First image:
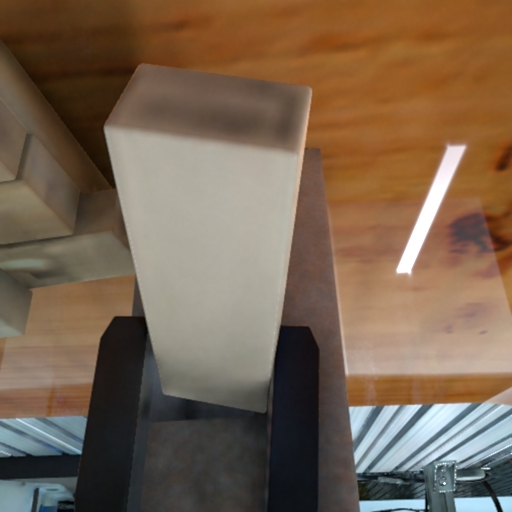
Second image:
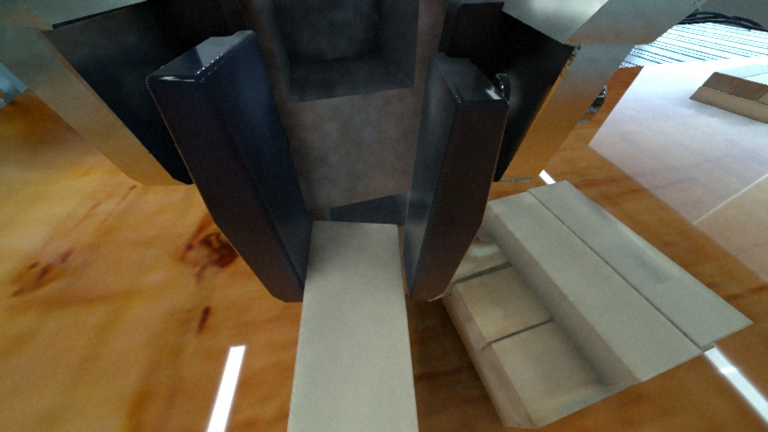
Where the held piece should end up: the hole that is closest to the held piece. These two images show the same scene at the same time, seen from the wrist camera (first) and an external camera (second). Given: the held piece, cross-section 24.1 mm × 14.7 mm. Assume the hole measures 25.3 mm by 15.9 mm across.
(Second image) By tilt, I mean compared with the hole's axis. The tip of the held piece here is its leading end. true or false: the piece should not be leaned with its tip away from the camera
false
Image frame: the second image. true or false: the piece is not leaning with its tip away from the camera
true
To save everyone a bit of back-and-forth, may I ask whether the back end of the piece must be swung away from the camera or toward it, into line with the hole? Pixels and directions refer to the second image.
Toward
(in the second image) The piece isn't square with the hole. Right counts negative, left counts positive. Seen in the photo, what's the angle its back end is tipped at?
13°
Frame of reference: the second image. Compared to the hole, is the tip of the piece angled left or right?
Right.
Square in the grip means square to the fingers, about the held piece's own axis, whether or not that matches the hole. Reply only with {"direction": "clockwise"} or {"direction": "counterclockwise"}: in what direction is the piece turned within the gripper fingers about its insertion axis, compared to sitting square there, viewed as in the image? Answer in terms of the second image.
{"direction": "clockwise"}
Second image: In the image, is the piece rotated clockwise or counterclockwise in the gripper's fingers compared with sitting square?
clockwise
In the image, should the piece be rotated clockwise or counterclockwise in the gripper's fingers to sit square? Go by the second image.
counterclockwise
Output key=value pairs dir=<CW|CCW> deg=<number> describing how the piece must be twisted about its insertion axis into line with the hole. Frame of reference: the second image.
dir=CCW deg=11
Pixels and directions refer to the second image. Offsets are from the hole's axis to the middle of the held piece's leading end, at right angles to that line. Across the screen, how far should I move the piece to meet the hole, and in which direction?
5.7 mm to the right
